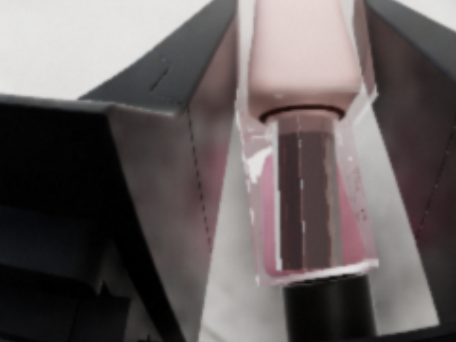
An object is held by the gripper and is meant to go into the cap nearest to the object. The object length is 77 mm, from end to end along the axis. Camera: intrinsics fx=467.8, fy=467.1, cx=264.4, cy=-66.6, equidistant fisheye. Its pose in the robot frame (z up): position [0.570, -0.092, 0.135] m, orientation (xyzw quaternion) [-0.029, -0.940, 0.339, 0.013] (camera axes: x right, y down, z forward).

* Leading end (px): [309, 268]
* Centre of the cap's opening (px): [324, 279]
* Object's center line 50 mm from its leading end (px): [298, 42]
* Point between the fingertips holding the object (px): [288, 13]
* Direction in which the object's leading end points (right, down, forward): [0.02, 0.77, -0.63]
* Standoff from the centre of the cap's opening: 2.5 mm
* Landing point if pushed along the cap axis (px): [311, 280]

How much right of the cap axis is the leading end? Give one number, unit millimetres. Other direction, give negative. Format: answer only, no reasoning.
-2.5

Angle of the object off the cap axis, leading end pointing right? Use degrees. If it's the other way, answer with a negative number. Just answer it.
-5.2

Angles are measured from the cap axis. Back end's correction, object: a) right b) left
b

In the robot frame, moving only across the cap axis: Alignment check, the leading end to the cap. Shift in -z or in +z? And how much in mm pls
Can't tell exactly from this view: somewhere between 8.0 mm -z and 4.0 mm +z. A closer look or another angle would help.

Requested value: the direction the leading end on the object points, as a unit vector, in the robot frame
[0.05, 1.00, -0.01]

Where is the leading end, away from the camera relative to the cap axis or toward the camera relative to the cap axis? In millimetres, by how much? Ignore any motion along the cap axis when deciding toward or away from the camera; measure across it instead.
Unclear from this view: somewhere between 9.0 mm toward and 16.0 mm away. I'd look again from closer, or from another side.

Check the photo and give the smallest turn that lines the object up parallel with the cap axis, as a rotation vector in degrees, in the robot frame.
[0, 0, 5]

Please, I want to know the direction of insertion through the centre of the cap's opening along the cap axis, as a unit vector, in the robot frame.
[-0.04, 1.00, 0.00]
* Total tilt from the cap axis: 5.2°
